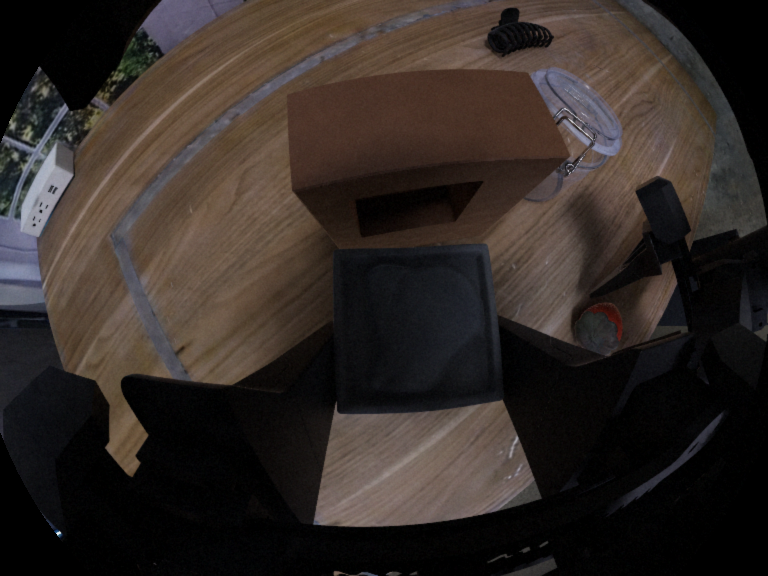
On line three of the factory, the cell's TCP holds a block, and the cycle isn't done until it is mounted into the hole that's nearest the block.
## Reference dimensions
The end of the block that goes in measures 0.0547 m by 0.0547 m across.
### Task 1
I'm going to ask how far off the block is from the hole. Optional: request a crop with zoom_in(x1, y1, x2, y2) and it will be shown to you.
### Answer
zoom_in(180, 70, 580, 470)
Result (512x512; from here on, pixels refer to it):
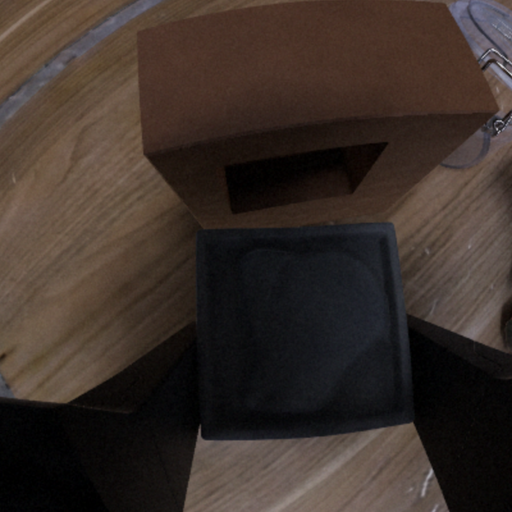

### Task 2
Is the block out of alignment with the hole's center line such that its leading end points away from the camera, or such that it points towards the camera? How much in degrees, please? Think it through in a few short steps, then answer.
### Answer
If it were straight, the block would be seen about 82° from end-on
It's seen about 72° from end-on
Its tail end leans 82 - 72 = 10° towards the camera, so its leading end points away from the camera
So: away, 10 degrees

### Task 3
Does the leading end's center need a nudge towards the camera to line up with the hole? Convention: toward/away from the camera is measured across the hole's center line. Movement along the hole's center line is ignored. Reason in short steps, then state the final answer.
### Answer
Leading end at (291, 253), hole at (298, 182)
Gap along the axis ≈ 27.3 mm
Pushed straight in, it lands at (275, 178)
Its miss has a component of 8.8 px towards the camera
Scale that way ≈ 0.9 px/mm
Offset = 8.8 / 0.9 = 9.8 mm
So: no

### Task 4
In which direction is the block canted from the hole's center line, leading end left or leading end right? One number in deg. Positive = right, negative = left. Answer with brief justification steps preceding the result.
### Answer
Leading end at (291, 253)
50 mm back along its center line: (300, 405)
If it were straight, that would be at (318, 398)
The difference has a component of 16.8 px left
At about 3.05 px/mm, that's 16.8 / 3.05 = 5.5 mm
Its tail end leans asin(5.5 / 50) = 6° that way, so its leading end points right
So: 6

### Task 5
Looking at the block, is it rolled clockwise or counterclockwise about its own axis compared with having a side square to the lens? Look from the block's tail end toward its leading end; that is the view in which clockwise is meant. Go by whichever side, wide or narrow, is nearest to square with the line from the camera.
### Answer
clockwise

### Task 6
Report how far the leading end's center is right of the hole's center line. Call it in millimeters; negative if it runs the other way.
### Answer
-7.7

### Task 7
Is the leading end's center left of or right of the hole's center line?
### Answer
left

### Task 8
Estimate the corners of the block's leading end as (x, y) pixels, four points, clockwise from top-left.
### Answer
(195, 227), (394, 219), (352, 271), (220, 277)

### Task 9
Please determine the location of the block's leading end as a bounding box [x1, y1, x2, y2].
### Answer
[195, 219, 394, 277]

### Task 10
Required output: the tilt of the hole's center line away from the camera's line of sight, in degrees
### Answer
71 degrees

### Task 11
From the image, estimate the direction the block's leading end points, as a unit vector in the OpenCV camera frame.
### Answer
[-0.05, -0.97, 0.25]

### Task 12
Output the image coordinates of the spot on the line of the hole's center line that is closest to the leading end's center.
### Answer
(313, 253)
